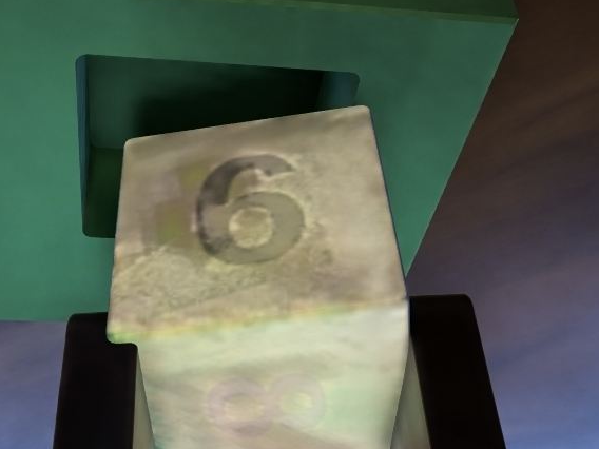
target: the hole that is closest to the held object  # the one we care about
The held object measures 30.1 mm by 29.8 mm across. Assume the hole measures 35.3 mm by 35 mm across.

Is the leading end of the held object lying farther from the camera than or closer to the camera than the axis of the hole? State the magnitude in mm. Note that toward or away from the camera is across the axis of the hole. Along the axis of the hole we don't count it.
Closer, 1.0 mm

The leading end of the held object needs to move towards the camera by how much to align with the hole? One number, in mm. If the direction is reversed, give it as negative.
-1.0

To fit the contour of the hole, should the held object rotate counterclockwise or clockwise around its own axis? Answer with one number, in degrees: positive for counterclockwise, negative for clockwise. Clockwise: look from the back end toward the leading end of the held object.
-16

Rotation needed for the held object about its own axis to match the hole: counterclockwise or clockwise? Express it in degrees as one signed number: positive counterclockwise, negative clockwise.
-16

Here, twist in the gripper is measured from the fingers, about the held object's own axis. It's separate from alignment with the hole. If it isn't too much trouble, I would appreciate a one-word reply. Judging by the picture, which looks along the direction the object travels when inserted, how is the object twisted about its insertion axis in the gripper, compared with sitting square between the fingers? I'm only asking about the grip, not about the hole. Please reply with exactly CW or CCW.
CCW

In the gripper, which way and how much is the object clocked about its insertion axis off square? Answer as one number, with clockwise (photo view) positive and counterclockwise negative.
-8°

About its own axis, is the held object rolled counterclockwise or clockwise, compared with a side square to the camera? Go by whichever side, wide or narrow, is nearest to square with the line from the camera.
Counterclockwise

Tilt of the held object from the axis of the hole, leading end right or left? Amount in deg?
Right, 1°

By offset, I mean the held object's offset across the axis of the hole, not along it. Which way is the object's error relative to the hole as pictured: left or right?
Right

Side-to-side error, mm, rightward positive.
6.9 mm

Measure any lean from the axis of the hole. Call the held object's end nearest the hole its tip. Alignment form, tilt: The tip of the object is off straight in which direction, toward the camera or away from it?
The tip is off straight by 7° away from the camera.
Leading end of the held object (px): (262, 208)
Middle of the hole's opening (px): (209, 162)
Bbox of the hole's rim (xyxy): [72, 52, 361, 246]
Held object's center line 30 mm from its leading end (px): (272, 396)
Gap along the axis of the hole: 9.4 mm
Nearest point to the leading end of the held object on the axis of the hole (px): (210, 215)
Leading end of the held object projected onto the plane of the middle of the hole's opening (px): (259, 156)
